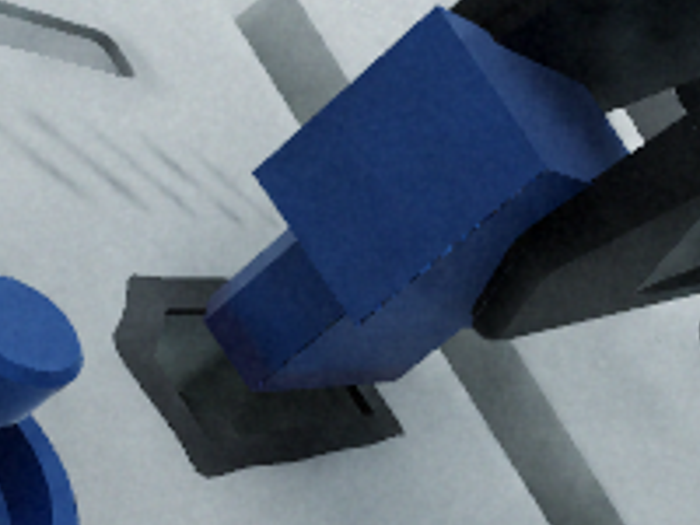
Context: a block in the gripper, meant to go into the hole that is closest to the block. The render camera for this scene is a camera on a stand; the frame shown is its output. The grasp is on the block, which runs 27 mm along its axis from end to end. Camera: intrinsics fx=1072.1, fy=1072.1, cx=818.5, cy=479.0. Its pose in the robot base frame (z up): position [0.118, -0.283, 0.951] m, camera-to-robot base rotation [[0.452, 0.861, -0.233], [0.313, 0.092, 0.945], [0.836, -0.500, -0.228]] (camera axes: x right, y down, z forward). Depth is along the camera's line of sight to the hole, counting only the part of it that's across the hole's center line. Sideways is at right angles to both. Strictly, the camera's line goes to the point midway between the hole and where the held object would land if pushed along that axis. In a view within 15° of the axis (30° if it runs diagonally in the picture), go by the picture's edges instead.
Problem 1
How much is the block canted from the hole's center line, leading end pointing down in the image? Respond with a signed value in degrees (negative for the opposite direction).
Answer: 3
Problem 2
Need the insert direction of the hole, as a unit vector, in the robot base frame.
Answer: [0.00, 0.00, -1.00]
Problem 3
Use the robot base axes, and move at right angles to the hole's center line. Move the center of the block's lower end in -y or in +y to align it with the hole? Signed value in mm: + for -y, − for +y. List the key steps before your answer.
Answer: Move down in the image ≈ -0.2 mm, along [0.81, 0.58, 0.00]
Move away from the camera ≈ -3.1 mm, along [-0.58, 0.81, 0.00]
y: -0.2 × 0.58 + -3.1 × 0.81 = -2.6 mm
So: 2.6
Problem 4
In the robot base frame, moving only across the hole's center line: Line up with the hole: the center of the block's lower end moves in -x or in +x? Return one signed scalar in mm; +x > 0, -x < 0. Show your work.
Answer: Move down in the image ≈ -0.2 mm, along [0.81, 0.58, 0.00]
Move away from the camera ≈ -3.1 mm, along [-0.58, 0.81, 0.00]
x: -0.2 × 0.81 + -3.1 × -0.58 = 1.6 mm
So: 1.6
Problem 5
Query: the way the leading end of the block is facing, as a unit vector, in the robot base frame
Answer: [0.05, 0.03, -1.00]
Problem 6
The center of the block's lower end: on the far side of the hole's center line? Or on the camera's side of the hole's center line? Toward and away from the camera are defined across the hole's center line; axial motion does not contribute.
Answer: Far side
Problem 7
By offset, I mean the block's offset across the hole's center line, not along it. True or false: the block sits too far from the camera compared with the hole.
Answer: True
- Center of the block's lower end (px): (301, 343)
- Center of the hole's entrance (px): (264, 367)
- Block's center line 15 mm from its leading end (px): (446, 222)
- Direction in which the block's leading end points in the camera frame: [-0.80, 0.54, 0.24]
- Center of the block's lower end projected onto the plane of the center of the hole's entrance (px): (285, 355)
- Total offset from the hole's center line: 3.1 mm
